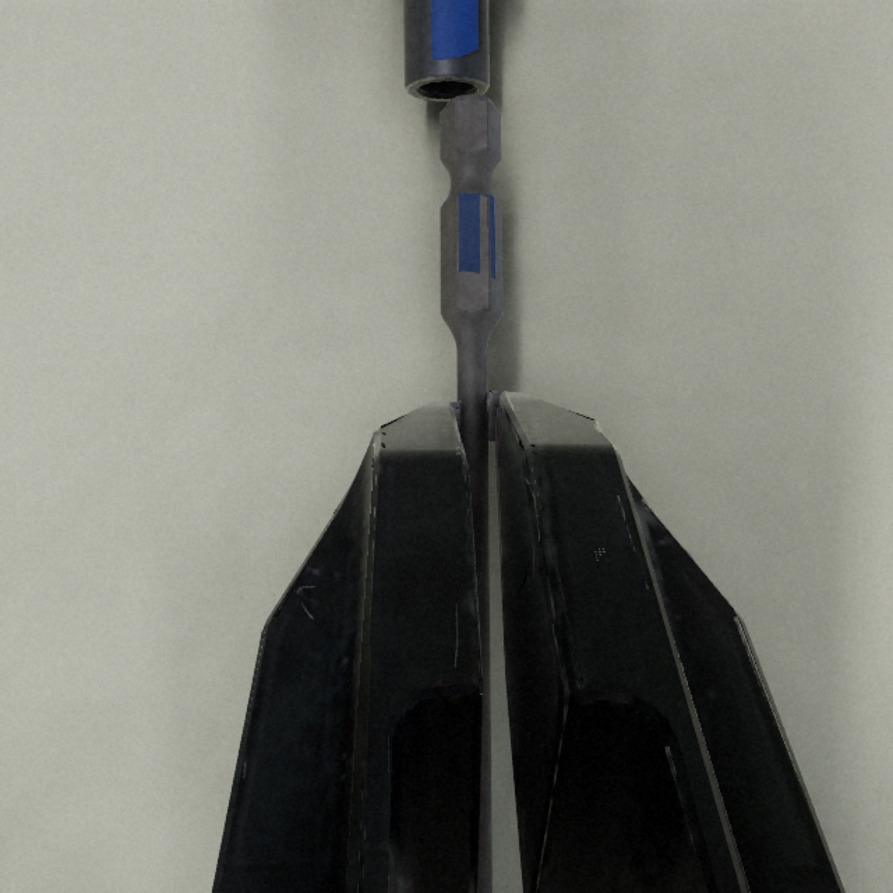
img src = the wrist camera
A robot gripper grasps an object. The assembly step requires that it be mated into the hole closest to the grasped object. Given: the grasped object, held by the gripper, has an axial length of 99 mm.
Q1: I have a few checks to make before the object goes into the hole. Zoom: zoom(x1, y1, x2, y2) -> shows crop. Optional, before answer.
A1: zoom(280, 0, 720, 440)
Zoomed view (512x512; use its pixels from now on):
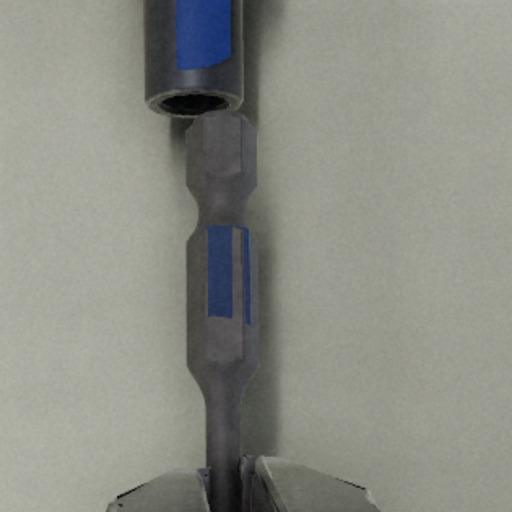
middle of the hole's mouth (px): x=194, y=105
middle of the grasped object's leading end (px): x=221, y=122
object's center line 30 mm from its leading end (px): x=223, y=413
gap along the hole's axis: 3.2 mm
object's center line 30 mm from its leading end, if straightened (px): x=224, y=422
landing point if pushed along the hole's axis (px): x=220, y=90
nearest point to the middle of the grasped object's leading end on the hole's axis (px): x=194, y=136
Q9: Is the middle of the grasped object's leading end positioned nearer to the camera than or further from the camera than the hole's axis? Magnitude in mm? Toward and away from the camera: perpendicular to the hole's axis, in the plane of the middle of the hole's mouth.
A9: nearer, 5.1 mm
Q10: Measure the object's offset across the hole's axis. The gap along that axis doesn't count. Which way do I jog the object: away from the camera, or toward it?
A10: away
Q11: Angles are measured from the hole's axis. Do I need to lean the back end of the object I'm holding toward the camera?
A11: No.
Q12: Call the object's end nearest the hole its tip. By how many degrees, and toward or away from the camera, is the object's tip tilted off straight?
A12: 13 degrees, away from the camera.
